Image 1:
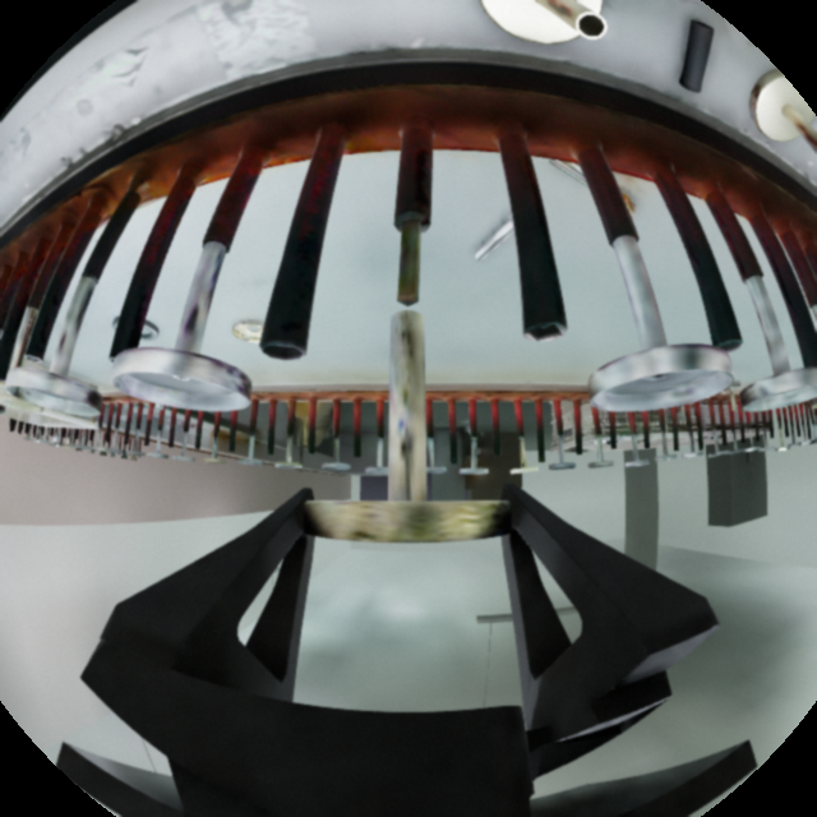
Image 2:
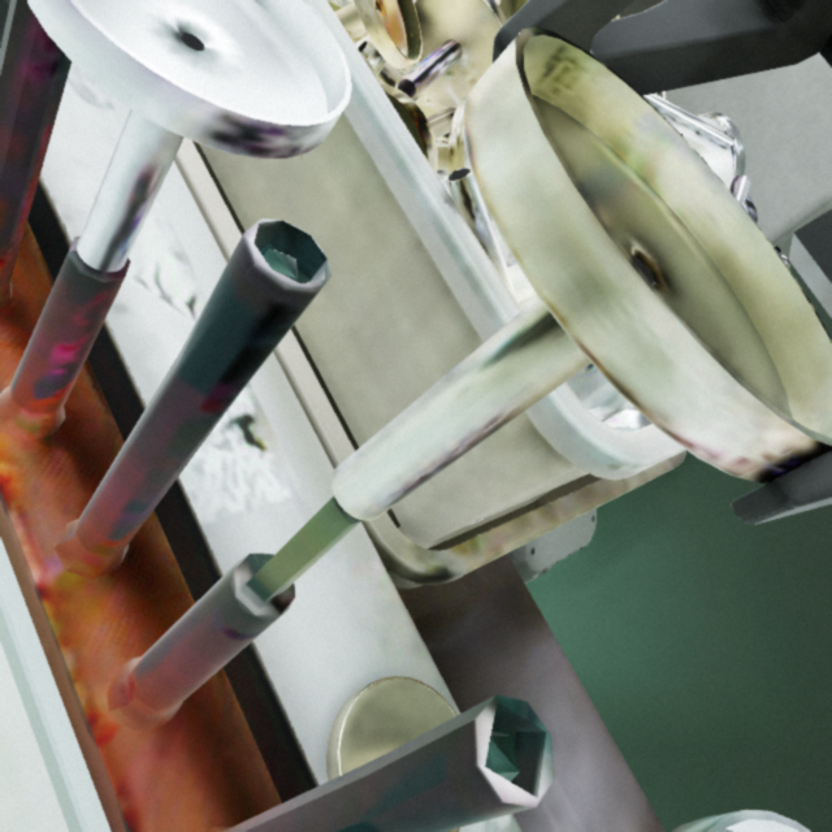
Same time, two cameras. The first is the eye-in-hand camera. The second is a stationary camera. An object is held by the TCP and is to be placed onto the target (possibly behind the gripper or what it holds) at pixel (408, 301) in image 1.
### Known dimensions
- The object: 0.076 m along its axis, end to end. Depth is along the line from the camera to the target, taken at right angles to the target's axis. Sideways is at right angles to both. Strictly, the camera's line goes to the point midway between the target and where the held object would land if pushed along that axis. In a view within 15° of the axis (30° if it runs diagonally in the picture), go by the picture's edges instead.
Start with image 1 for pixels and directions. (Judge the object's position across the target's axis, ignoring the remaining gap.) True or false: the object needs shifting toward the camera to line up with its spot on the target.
True
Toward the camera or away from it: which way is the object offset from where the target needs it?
Away
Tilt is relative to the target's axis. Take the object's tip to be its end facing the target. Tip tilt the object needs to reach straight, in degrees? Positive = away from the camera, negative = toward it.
-4.2°
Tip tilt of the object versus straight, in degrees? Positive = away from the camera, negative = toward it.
+4.2°
